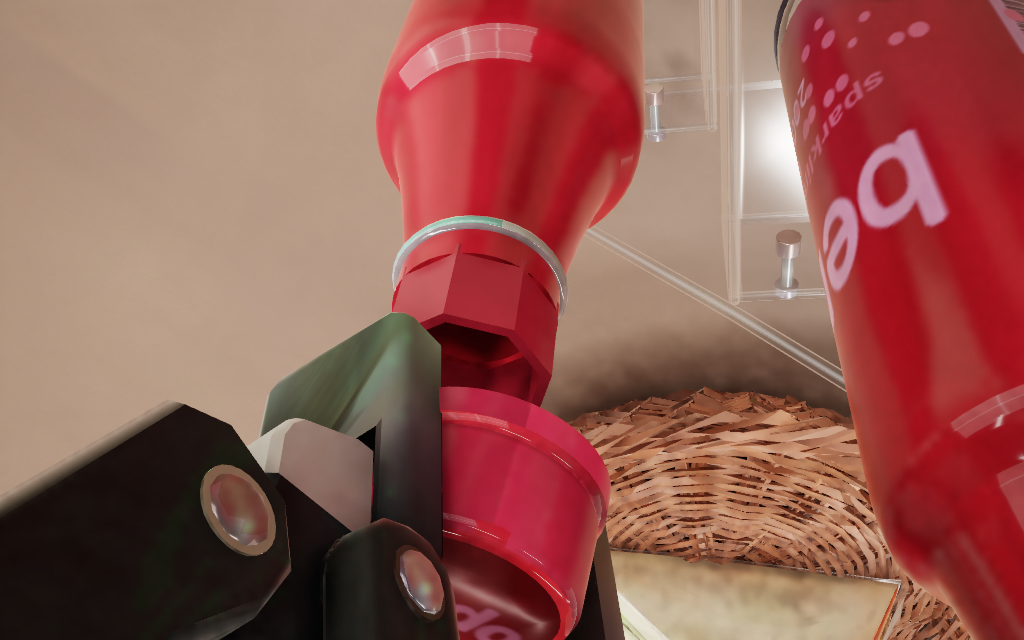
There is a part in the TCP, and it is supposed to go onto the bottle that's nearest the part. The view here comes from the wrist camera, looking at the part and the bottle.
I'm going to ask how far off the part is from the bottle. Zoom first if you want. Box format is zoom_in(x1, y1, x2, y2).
zoom_in(280, 140, 780, 640)
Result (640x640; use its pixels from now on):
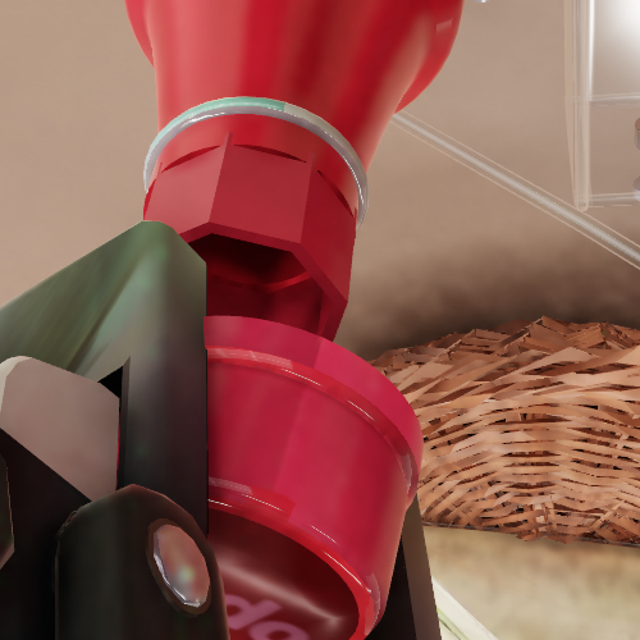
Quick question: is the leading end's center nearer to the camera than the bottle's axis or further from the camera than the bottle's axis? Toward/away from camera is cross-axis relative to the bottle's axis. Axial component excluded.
Nearer
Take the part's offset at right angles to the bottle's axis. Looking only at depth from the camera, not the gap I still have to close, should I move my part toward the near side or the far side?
Toward the far side.
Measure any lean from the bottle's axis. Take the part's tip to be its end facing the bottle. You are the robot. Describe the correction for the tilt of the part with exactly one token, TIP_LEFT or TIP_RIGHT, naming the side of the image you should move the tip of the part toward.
TIP_LEFT
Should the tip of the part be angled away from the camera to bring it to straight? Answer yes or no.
yes
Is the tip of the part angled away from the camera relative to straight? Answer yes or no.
no
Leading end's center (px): [269, 420]
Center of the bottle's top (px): [233, 307]
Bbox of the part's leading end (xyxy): [121, 315, 424, 510]
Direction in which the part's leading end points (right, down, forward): [0.25, -0.70, 0.68]
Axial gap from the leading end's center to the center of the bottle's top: 16 mm
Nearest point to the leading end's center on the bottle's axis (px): [209, 431]
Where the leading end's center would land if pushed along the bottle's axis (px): [288, 295]
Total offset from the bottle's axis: 6 mm
